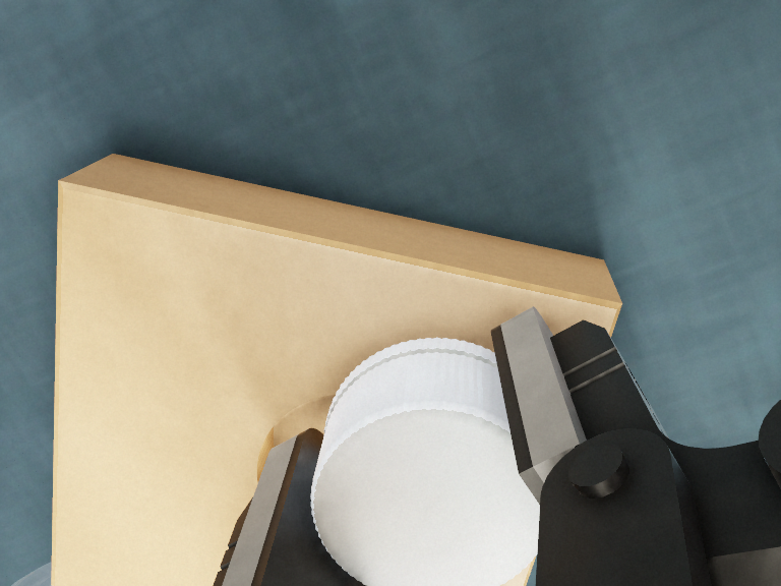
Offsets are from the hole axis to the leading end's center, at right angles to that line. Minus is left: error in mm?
10.4 mm

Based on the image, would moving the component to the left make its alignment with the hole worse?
No

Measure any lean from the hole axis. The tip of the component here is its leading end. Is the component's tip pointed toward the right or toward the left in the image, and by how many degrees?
Toward the left, 4°

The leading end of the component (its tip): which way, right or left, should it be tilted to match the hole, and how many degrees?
Right, 4°

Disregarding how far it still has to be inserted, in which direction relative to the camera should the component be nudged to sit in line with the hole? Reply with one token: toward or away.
away

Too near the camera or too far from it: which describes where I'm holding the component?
Too near the camera.
